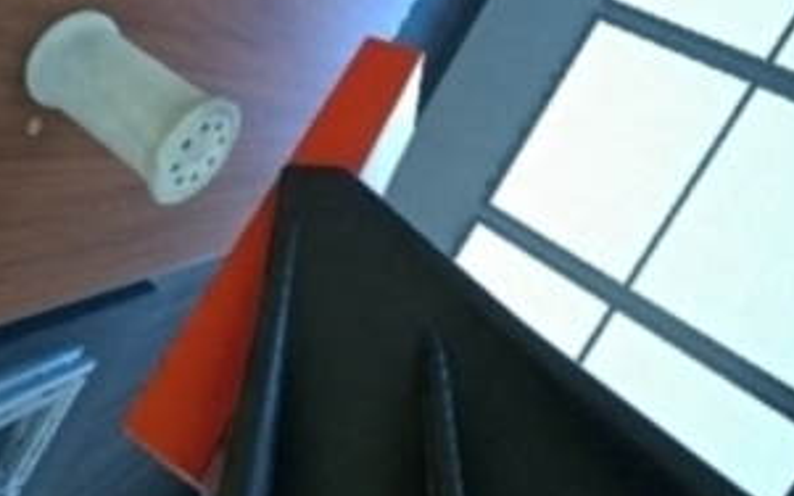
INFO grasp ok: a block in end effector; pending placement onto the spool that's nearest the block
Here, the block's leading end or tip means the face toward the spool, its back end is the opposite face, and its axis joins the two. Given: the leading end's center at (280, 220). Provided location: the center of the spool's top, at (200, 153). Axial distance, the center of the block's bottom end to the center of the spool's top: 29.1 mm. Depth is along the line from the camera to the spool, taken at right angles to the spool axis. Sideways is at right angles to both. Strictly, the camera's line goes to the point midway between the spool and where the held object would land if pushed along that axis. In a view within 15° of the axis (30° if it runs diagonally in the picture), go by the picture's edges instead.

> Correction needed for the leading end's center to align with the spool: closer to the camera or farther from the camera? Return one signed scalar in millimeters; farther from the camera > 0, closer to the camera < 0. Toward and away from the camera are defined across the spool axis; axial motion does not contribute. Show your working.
Leading end at (280, 220), spool at (200, 153)
Gap along the axis ≈ 29.1 mm
Pushed straight on, it lands at (179, 143)
Its miss has a component of 22.9 px closer to the camera
Scale that way ≈ 2.04 px/mm
Offset = 22.9 / 2.04 = 11.2 mm
Answer: 11.2
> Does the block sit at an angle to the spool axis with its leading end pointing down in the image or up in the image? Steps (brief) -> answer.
Leading end at (280, 220)
10 mm back along its center line: (325, 240)
If it were straight, that would be at (320, 250)
The difference has a component of 10.6 px up in the image
At about 5.3 px/mm, that's 10.6 / 5.3 = 2.0 mm
Its back end leans asin(2.0 / 10) = 12° that way, so its leading end points down in the image
Answer: down
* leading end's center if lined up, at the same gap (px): (295, 225)
